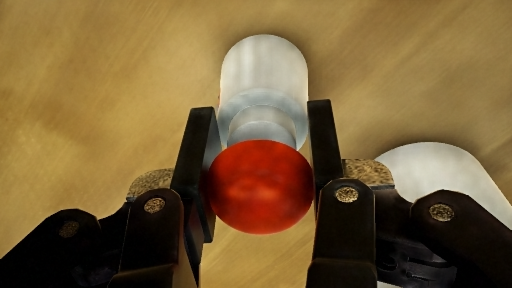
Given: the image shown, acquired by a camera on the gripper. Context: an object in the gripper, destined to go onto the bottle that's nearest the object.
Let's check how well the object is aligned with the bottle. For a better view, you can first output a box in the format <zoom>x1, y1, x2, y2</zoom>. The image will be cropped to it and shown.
<zoom>180, 50, 360, 230</zoom>
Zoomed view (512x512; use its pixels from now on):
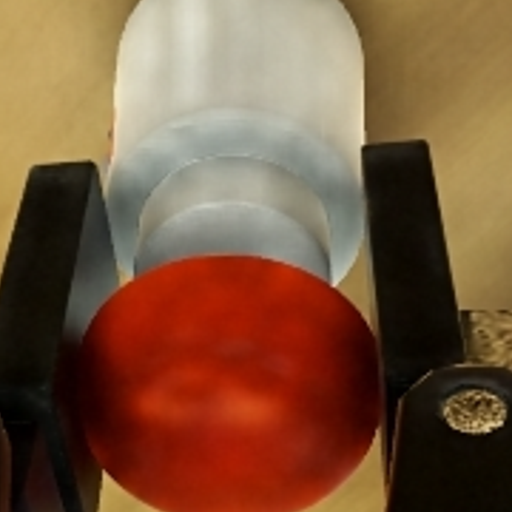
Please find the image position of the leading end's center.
[229, 370]
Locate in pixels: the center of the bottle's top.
[231, 287]
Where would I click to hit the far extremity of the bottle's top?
[228, 363]
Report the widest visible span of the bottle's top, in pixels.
197 px
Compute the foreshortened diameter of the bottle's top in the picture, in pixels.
155 px
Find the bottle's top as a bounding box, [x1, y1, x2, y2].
[133, 205, 330, 361]
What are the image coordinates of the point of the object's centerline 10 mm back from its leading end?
[226, 444]
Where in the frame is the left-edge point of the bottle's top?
[130, 283]
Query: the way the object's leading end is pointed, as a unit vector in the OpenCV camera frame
[0.04, -0.62, 0.79]
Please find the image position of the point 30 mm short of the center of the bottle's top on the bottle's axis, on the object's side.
[223, 489]
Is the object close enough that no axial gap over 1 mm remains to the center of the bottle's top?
no
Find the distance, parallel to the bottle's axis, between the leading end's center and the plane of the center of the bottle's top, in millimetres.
16.4 mm
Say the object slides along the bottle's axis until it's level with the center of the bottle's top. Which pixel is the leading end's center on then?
[233, 269]
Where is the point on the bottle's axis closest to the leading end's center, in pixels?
[227, 388]
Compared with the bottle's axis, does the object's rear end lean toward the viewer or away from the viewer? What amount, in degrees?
away, 1°
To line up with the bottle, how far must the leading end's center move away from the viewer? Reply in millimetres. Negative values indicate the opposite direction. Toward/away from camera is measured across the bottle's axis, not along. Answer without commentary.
2.4
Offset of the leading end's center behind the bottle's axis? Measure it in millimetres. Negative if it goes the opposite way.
-2.4
